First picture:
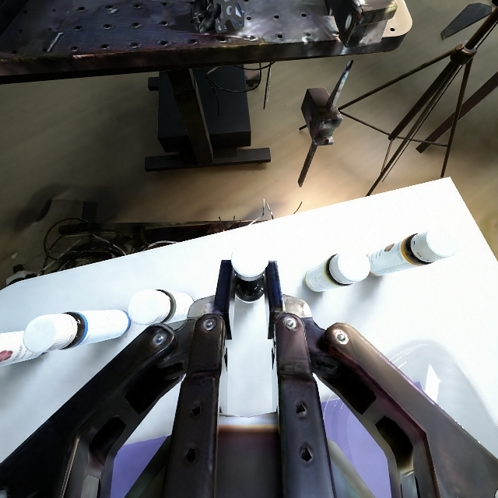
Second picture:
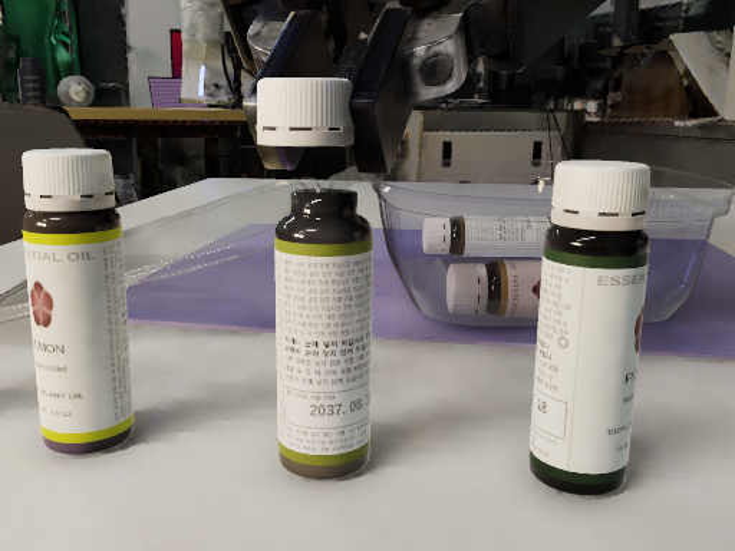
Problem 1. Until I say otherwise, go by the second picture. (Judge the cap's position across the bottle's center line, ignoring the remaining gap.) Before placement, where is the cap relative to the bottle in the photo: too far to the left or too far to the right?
It's too far to the left.
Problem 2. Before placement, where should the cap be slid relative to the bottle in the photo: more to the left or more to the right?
It should be slid more to the right.
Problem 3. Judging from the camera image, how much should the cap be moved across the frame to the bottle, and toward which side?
4.2 mm toward the right
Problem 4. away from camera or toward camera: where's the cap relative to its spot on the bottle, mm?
toward camera, 9.8 mm
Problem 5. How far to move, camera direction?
9.8 mm away from the camera.
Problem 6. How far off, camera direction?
9.8 mm too close to the camera.
